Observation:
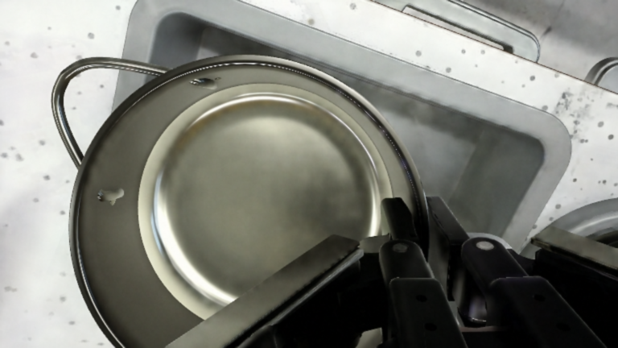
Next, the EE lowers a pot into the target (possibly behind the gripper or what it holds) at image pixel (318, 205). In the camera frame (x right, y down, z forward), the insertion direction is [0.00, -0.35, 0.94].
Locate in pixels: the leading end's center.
(269, 207)
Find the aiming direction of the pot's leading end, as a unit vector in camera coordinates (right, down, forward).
[0.04, -0.12, 0.99]
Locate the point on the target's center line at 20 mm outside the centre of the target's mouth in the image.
(319, 221)
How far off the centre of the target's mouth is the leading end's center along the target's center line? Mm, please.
40 mm
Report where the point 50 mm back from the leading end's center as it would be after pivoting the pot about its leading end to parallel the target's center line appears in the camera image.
(258, 262)
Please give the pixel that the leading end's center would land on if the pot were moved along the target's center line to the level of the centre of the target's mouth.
(275, 178)
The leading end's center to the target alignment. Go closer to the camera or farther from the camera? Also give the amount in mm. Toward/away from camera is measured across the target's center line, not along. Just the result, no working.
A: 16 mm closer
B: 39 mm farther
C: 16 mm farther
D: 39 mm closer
C
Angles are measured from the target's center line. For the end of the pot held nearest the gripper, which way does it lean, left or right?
left
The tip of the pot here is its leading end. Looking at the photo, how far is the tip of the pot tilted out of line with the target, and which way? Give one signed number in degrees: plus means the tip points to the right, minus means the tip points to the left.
3.1°
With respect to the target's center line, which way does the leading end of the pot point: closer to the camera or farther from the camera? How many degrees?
Farther, 13.3 degrees
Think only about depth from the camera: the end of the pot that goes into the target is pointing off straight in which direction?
Away from the camera
